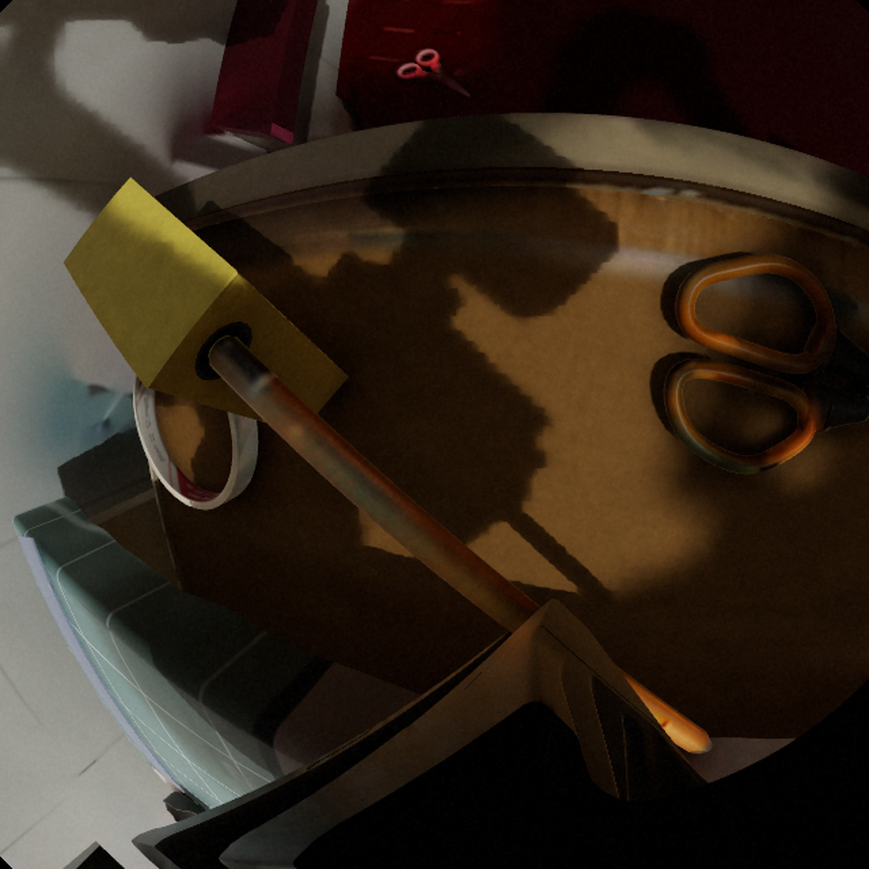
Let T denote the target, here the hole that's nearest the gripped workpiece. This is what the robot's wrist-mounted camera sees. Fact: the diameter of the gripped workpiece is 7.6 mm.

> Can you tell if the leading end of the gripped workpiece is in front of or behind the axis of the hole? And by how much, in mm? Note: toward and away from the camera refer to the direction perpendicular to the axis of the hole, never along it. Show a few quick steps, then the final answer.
Leading end at x=219, y=346, hole at x=224, y=352
Gap along the axis ≈ 1.5 mm
Pushed straight in, it lands at x=215, y=342
Its miss has a component of 13.2 px toward the viewer
Scale that way ≈ 2.78 px/mm
Offset = 13.2 / 2.78 = 4.7 mm
Final answer: In front, 4.7 mm

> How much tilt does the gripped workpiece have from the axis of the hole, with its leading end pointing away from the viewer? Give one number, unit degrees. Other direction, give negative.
-8
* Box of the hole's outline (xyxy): [199, 326, 248, 376]
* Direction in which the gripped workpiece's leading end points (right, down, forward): [-0.75, -0.67, -0.04]
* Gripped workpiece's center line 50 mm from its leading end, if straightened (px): x=410, y=529
